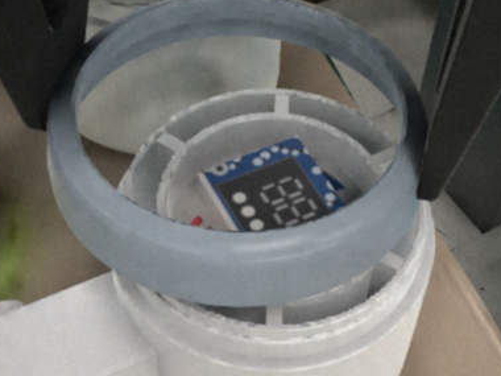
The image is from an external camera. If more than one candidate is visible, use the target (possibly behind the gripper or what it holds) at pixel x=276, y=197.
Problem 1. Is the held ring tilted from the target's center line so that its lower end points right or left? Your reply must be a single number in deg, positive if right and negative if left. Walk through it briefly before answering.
Lower end at (242, 153)
10 mm back along its center line: (242, 109)
If it were straight, that would be at (242, 111)
The difference has a component of 0.2 px right
At about 6.57 px/mm, that's 0.2 / 6.57 = 0.0 mm
Its rear end leans asin(0.0 / 10) = 0° that way
Answer: 0
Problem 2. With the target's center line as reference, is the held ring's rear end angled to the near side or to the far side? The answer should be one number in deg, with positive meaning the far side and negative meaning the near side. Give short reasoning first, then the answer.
If it were straight, the held ring would be seen about 39° from end-on
It's seen about 43° from end-on
Its rear end leans 43 - 39 = 4° to the far side, so its lower end points to the near side
Answer: 4
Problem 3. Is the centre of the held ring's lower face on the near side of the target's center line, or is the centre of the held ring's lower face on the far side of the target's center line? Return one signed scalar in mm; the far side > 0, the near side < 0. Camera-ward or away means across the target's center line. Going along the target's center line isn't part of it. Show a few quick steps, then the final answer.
Lower end at (242, 153), target at (276, 197)
Gap along the axis ≈ 9.6 mm
Pushed straight on, it lands at (242, 189)
Its miss has a component of 7.3 px to the far side
Scale that way ≈ 4.68 px/mm
Offset = 7.3 / 4.68 = 1.6 mm
Answer: 1.6
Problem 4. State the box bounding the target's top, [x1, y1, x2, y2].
[121, 87, 425, 330]
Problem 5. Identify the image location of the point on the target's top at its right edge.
(426, 203)
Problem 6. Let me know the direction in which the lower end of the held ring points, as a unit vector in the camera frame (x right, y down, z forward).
[-0.11, 0.60, 0.79]
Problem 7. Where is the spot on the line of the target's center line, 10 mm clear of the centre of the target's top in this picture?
(279, 160)
